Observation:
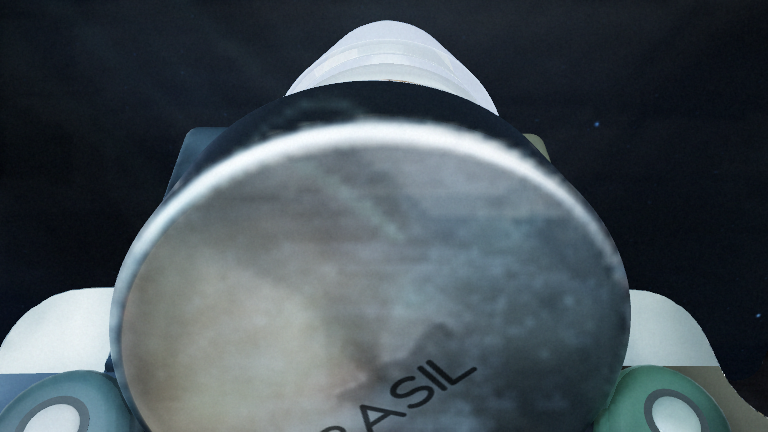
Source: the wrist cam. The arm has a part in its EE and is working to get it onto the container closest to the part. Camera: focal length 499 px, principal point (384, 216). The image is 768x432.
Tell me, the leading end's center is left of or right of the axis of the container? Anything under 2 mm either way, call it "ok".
ok

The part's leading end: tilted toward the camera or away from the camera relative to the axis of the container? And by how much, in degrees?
toward, 3 deg

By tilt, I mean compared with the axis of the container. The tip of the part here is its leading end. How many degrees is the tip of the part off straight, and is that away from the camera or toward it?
3°, toward the camera

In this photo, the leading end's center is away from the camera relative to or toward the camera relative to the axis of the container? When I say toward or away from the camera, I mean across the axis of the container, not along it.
away

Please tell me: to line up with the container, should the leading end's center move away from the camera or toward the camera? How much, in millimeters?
toward, 1 mm

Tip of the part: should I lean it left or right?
Right.

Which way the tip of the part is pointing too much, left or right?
It points too much to the left.
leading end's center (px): (372, 282)
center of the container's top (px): (386, 191)
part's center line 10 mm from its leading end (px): (375, 346)
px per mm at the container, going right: 6.4
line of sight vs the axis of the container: 21 deg
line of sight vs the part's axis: 35 deg
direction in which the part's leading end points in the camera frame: [-0.05, -0.46, 0.89]
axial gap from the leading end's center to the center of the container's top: 26 mm
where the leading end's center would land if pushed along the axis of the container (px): (376, 195)
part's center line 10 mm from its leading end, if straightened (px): (369, 341)
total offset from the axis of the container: 2 mm
